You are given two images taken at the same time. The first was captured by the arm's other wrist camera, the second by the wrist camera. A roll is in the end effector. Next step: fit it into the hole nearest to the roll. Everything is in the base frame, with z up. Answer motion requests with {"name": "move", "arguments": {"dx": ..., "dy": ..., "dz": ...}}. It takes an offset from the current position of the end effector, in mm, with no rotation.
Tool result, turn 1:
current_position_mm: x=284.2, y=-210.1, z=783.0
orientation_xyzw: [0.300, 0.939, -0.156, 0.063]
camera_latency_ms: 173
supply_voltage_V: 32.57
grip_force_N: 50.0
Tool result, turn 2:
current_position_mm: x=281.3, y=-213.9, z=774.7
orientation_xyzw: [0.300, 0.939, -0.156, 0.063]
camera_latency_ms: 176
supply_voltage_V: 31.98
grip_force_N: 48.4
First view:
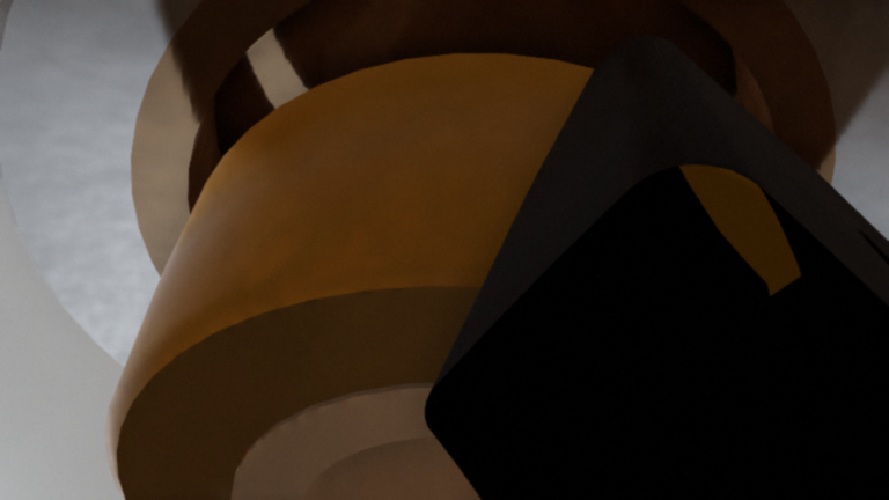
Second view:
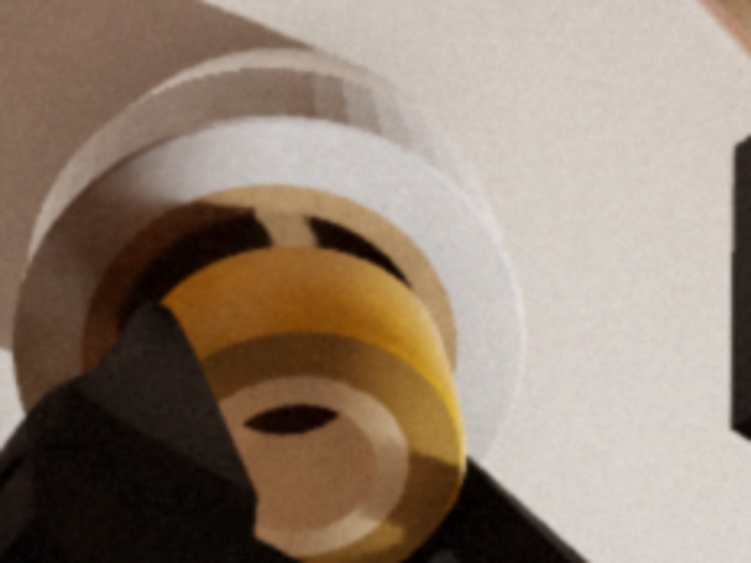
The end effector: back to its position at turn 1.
{"name": "move", "arguments": {"dx": 2.9, "dy": 3.8, "dz": 8.3}}
